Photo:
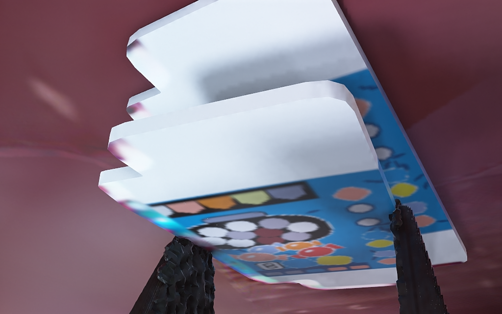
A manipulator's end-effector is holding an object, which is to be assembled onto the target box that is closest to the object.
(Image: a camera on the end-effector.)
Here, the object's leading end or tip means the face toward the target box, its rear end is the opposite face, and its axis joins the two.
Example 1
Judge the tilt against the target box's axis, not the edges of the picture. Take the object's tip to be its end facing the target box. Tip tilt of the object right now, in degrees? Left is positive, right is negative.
+3°

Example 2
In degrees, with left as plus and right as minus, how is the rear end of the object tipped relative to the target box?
-3°

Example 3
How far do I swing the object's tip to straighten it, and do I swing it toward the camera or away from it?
9°, away from the camera

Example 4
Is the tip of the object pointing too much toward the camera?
Yes

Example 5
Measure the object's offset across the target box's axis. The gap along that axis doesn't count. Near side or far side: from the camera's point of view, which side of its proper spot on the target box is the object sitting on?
Far side

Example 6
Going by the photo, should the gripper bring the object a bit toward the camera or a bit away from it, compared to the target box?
A bit toward the camera, 2.6 mm.

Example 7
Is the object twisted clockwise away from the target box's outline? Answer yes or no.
Yes

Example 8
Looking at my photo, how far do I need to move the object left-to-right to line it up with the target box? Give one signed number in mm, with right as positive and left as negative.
+6.1 mm

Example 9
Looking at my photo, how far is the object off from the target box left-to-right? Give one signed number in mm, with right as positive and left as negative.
-6.1 mm
